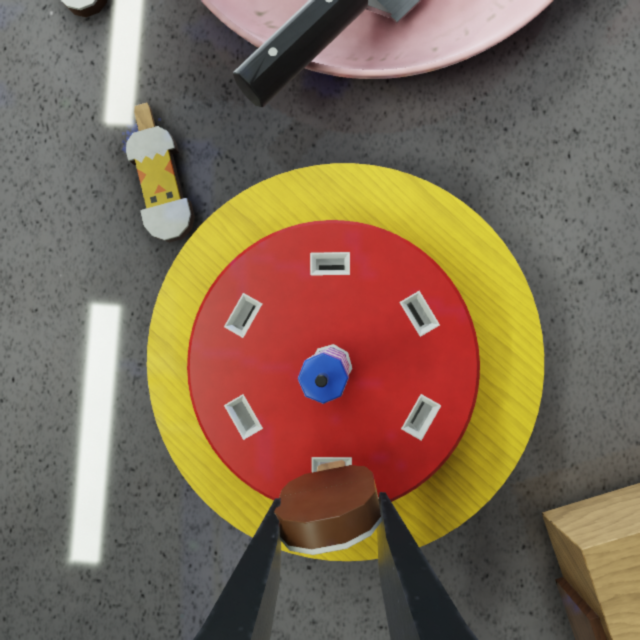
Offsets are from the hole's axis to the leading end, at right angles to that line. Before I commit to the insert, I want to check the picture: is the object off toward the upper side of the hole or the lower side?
It's off toward the upper side in the picture.

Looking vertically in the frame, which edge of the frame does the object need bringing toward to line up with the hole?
The bottom edge

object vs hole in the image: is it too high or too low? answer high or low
high

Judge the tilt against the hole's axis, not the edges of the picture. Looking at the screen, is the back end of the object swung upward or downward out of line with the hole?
downward

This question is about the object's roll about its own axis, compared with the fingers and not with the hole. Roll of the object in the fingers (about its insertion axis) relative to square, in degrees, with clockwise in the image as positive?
-13°

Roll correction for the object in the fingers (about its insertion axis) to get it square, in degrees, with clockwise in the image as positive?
13°

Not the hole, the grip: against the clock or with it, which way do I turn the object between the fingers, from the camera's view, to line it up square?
with

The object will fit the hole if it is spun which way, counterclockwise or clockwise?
clockwise
